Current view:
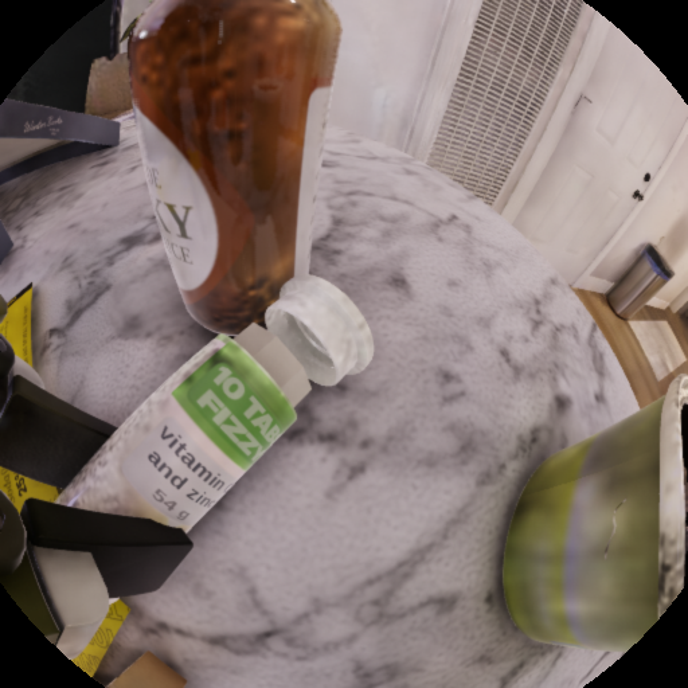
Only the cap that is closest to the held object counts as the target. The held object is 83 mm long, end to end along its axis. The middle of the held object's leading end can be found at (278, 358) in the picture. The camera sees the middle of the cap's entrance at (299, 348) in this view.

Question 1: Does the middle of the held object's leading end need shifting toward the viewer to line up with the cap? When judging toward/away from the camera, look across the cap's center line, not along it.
No
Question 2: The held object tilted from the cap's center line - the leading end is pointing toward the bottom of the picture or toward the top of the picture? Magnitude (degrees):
0°
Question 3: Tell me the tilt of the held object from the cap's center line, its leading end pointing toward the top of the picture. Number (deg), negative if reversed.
0
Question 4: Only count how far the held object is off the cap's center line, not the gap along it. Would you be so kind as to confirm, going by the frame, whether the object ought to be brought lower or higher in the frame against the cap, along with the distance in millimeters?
Lower, 2 mm
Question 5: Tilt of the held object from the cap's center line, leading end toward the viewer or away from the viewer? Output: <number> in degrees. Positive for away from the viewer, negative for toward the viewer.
-1
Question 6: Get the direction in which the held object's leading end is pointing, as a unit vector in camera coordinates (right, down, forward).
[0.62, -0.62, 0.48]
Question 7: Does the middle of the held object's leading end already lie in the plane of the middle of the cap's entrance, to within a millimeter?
No
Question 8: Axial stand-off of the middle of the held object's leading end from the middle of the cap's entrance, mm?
7 mm
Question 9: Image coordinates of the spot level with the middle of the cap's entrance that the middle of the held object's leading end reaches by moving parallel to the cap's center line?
(296, 342)
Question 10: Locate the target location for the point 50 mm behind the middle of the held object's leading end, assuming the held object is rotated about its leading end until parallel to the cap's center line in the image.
(139, 490)
